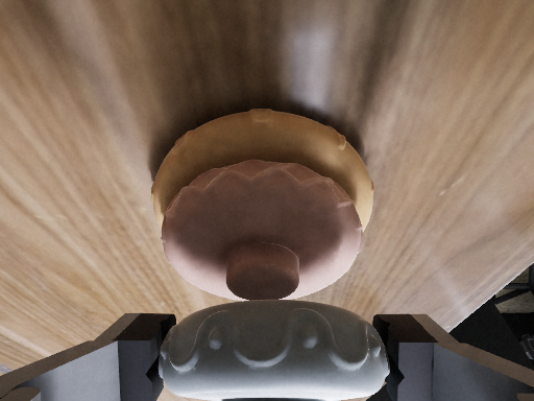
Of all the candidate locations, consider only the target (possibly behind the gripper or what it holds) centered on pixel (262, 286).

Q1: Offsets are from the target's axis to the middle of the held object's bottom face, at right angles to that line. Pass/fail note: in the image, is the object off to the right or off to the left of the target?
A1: Off to the right
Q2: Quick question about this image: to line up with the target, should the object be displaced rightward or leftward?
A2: It should be displaced leftward.
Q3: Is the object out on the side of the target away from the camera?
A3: No
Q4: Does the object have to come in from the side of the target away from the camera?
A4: No
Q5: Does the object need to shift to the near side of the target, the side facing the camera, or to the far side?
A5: far
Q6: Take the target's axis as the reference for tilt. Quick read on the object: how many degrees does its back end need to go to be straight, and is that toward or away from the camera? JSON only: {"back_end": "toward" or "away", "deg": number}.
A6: {"back_end": "toward", "deg": 7}
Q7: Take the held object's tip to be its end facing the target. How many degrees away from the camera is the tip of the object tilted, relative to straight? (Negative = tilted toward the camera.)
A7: -7°
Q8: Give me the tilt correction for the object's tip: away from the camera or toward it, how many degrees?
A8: Away from the camera, 7°
